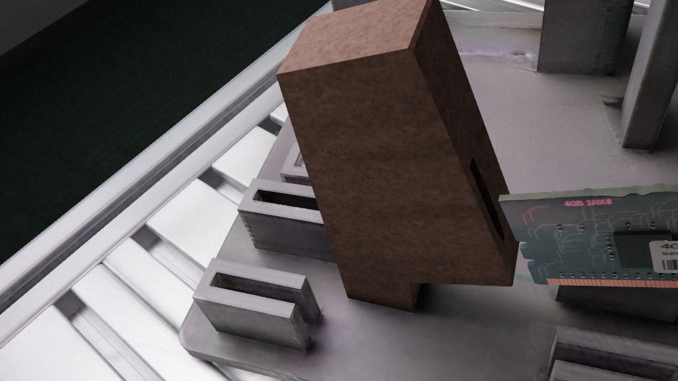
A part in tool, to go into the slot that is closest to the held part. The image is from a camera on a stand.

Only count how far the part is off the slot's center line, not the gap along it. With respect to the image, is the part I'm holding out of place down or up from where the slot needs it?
down
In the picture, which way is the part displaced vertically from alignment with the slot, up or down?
Down
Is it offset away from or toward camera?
Toward
